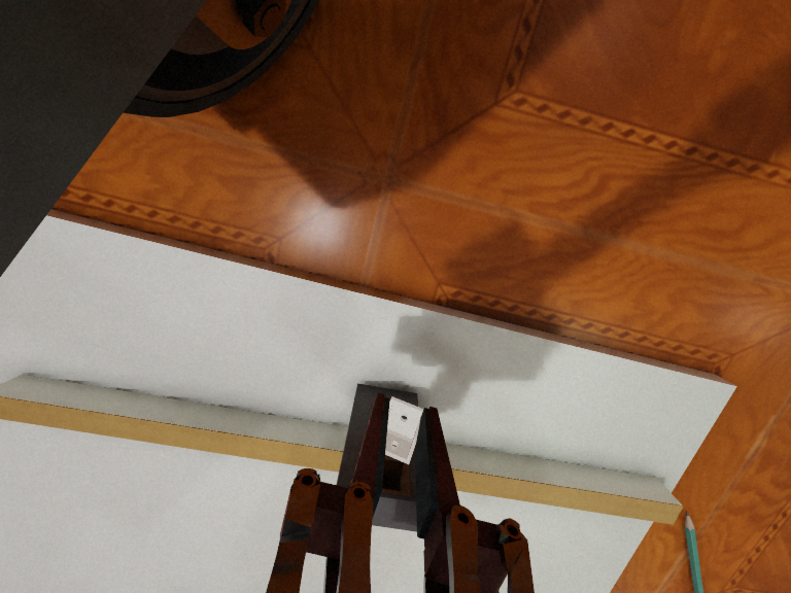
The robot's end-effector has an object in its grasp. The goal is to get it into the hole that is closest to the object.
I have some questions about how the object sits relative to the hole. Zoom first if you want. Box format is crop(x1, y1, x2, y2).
crop(310, 380, 440, 510)
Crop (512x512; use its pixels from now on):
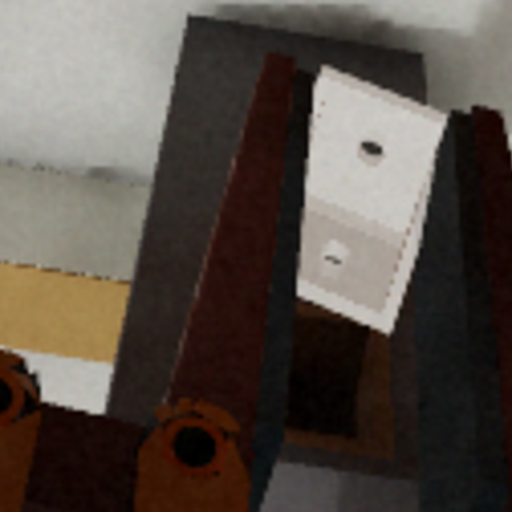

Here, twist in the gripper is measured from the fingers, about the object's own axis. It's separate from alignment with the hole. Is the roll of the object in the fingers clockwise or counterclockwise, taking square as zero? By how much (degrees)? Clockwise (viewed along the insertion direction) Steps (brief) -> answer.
Across its leading end, its midline runs from (266, 227) to (403, 285)
Square in the fingers, that would run from (263, 238) to (405, 274)
So it's rolled about 12° clockwise
=> 12° clockwise

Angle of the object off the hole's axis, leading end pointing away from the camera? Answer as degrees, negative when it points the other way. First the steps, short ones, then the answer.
If it were straight, the object would be seen about 50° from end-on
It's seen about 50° from end-on
Its tail end leans 50 - 50 = 0°
=> 0

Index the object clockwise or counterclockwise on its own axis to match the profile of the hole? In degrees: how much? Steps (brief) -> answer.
Across its leading end, its midline runs from (266, 227) to (403, 285)
Matched to the hole, that would run from (262, 239) to (404, 273)
So it's rolled about 14° clockwise
=> 14° counterclockwise

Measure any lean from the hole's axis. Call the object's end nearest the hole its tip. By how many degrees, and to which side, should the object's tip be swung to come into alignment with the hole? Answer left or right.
5 degrees, right

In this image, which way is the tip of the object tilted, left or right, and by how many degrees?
Left, 5 degrees

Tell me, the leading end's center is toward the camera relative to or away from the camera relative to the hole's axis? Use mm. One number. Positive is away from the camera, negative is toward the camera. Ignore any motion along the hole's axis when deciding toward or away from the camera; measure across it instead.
-0.3

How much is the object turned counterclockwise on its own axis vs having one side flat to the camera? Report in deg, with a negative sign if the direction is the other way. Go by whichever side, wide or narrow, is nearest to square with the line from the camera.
-1
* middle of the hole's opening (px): (297, 368)
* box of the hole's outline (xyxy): [214, 303, 375, 441]
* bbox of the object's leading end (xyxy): [245, 186, 416, 334]
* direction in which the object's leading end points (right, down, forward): [-0.27, 0.92, 0.29]
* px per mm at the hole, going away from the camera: 5.3
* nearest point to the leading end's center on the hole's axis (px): (323, 251)
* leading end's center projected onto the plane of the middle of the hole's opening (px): (307, 373)
